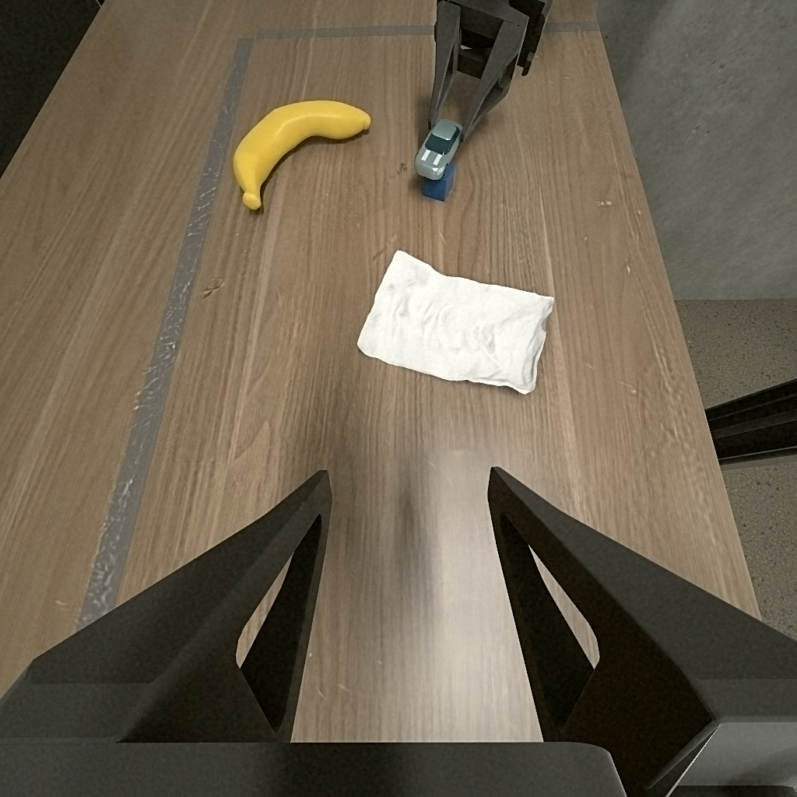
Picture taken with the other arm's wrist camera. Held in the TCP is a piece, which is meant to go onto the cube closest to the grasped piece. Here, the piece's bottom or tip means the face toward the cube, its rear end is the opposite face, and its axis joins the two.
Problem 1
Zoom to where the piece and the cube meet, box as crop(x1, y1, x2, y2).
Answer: crop(380, 110, 480, 210)
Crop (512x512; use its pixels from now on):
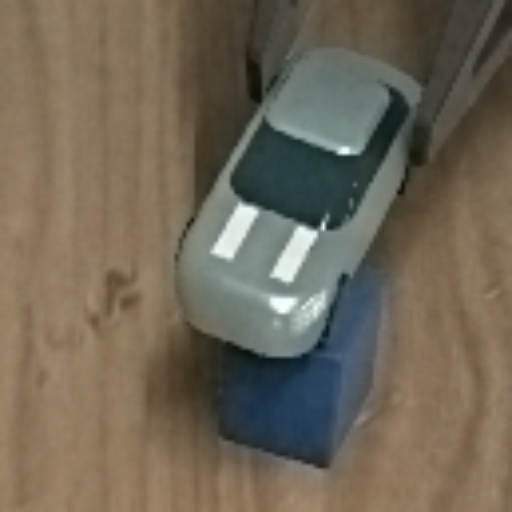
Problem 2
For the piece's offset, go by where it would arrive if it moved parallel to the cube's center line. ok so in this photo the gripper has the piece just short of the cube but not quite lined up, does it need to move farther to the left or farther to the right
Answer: farther to the right
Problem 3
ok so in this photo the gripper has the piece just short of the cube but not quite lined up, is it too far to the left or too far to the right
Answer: too far to the left
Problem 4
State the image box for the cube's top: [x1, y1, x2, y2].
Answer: [220, 237, 389, 359]
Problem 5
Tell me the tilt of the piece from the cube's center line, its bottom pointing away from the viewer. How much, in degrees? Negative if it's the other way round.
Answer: 2
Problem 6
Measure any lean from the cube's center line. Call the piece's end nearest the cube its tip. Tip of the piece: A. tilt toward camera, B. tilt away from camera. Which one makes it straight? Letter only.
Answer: A
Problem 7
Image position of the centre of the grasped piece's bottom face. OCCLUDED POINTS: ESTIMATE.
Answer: [296, 234]
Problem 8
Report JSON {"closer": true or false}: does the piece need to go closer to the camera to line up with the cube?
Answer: {"closer": true}
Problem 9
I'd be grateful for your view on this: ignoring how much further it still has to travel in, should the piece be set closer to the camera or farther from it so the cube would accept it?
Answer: closer
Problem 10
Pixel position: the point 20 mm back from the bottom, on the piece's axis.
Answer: [315, 128]
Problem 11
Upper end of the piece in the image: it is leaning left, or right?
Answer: right
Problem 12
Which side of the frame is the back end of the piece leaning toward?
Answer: Right
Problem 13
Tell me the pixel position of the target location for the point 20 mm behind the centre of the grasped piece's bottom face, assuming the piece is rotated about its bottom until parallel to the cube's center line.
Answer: [305, 124]
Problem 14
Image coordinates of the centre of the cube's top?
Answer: [305, 297]
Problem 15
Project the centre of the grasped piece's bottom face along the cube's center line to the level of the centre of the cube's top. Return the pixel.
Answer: [295, 252]
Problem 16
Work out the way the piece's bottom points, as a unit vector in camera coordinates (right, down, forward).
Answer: [-0.06, 0.28, 0.96]
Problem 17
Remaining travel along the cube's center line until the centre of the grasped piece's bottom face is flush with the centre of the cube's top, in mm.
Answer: 3.5 mm
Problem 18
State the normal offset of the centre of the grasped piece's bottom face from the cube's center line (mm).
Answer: 12.9 mm
